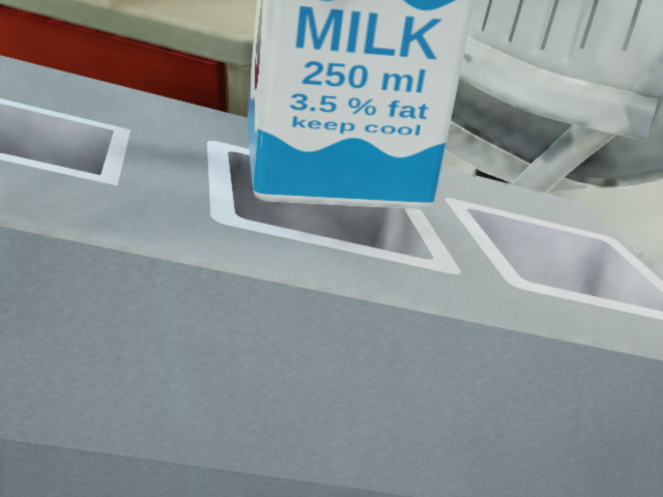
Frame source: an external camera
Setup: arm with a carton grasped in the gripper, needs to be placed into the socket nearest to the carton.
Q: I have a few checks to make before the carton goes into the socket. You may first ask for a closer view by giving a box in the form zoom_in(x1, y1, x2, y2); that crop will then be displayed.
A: zoom_in(130, 50, 540, 460)
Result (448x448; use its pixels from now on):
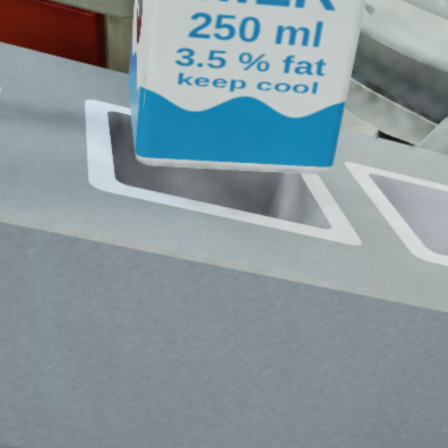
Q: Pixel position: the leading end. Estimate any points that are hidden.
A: (222, 133)
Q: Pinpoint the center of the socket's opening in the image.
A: (212, 165)
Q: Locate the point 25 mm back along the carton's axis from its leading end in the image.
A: (238, 18)
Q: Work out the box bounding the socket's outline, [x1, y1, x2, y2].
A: [106, 109, 335, 231]
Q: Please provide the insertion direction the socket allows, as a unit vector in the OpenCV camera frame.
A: [-0.29, 0.89, 0.36]
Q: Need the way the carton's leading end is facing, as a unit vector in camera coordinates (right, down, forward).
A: [-0.12, 0.87, 0.47]
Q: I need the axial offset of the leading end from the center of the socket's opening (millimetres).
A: 7.4 mm
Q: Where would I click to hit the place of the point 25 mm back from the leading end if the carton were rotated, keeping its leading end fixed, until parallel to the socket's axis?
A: (258, 20)
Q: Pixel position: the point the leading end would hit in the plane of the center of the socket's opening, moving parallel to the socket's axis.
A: (212, 165)
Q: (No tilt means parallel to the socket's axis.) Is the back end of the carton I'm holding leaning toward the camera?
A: Yes.
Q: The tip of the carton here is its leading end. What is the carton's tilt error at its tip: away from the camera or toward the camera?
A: The tip is off by 7° away from the camera.
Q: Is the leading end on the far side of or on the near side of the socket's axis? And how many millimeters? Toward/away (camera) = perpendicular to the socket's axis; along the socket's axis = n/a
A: Far side, 0.1 mm
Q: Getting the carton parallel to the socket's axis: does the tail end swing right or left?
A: Right
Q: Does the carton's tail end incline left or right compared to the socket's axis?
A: Left
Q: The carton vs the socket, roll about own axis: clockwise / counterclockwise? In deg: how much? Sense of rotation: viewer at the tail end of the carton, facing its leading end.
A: 0°
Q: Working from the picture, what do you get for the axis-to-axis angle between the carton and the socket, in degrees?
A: 11°
